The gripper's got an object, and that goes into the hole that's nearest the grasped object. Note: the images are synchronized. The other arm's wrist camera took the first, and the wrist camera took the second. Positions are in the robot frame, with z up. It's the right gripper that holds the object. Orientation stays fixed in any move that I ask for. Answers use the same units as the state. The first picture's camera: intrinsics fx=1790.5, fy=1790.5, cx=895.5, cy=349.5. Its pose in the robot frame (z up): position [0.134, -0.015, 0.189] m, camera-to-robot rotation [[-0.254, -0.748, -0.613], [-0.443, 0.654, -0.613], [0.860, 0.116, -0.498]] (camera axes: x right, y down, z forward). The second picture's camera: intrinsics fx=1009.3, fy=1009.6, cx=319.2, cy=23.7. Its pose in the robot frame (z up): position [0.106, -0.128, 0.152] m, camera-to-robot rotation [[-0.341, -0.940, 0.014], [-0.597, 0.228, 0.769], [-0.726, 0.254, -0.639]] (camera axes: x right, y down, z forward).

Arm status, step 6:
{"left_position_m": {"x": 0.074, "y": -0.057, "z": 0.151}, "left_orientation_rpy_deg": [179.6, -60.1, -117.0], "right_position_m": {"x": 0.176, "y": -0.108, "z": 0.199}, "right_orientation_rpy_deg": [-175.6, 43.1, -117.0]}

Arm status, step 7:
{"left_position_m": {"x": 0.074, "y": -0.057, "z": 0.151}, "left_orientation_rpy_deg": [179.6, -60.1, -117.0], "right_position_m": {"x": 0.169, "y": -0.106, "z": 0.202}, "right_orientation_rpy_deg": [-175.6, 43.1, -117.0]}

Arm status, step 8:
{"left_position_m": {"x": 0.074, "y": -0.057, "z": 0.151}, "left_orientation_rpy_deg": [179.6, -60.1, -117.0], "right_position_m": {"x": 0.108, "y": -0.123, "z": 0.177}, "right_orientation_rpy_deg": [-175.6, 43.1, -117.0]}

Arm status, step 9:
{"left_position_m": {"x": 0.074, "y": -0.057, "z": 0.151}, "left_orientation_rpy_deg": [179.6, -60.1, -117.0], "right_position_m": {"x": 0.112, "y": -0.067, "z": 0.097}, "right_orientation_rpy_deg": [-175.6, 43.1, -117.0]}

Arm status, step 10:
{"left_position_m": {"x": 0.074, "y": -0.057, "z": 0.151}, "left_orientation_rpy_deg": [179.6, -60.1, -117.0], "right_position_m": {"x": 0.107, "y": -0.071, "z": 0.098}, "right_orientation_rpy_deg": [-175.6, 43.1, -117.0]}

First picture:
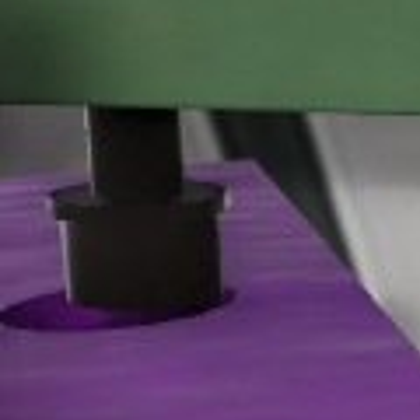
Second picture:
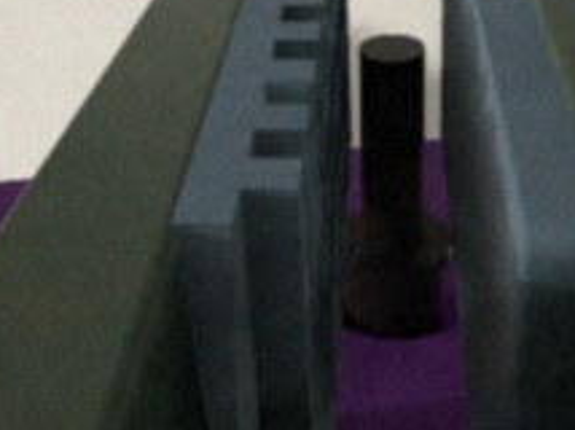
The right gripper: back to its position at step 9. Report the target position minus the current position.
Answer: {"x": 0.005, "y": 0.004, "z": -0.001}
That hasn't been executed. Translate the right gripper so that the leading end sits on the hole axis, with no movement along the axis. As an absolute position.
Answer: {"x": 0.107, "y": -0.070, "z": 0.097}
